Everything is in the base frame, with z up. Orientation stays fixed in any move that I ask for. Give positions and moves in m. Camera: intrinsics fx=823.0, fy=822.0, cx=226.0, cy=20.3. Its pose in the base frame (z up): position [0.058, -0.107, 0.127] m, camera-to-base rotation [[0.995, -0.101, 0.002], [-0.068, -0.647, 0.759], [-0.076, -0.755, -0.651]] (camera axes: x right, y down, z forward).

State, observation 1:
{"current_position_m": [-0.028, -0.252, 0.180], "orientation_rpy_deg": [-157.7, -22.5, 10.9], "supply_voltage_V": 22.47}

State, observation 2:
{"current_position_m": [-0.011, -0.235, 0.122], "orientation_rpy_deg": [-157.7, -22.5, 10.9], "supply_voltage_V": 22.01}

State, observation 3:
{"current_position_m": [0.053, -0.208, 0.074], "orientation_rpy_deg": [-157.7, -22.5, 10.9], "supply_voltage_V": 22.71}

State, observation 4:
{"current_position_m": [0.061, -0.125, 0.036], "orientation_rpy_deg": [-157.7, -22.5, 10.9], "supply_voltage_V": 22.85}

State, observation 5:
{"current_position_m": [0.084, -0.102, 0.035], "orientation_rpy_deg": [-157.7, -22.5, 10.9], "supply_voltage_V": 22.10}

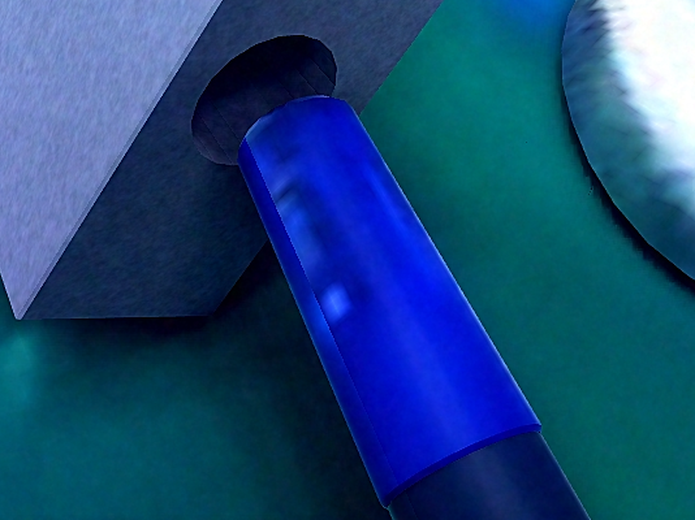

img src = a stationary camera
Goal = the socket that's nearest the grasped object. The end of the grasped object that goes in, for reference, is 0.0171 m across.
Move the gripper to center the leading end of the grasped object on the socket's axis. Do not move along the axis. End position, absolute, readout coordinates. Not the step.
[0.084, -0.102, 0.035]
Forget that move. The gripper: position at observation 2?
[-0.011, -0.235, 0.122]
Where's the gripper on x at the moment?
0.084
